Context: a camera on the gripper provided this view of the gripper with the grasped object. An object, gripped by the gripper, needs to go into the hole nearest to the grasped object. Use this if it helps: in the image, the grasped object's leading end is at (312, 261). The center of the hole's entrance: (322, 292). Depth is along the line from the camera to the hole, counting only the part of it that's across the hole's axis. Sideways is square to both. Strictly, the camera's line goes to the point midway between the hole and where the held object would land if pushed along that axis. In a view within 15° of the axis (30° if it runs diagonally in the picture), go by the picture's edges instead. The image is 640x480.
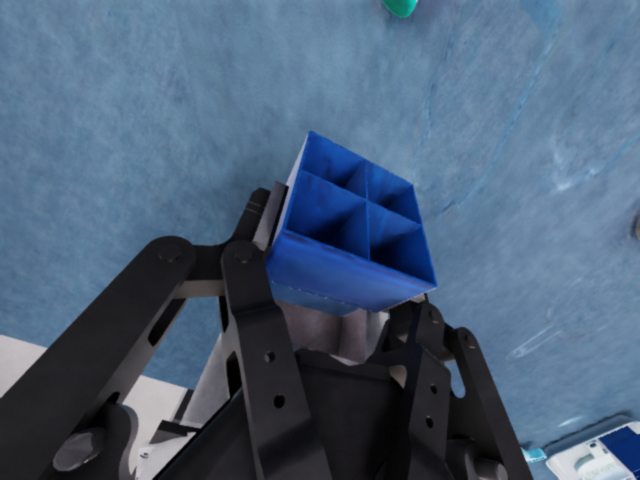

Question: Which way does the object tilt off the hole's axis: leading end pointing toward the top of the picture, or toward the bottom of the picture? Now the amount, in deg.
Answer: up, 1 degree
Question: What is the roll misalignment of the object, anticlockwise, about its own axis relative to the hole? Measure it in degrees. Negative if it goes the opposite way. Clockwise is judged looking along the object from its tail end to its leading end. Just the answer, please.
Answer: +4
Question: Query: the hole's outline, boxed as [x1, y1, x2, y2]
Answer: [252, 232, 368, 364]
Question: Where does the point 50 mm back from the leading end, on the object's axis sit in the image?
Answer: (355, 213)
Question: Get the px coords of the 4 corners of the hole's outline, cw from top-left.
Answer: (287, 232), (368, 267), (364, 364), (252, 330)
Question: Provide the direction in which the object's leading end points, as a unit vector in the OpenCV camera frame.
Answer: [-0.43, 0.52, 0.74]
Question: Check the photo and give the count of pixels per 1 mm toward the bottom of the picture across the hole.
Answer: 1.7
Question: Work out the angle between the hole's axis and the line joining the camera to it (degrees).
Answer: 33 degrees
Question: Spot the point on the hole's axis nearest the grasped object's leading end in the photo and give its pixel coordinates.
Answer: (324, 290)
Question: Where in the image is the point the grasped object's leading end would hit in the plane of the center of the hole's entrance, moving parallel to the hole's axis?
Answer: (310, 263)
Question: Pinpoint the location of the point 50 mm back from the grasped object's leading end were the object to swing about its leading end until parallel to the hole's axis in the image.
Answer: (353, 212)
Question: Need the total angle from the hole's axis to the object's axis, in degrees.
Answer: 1 degree
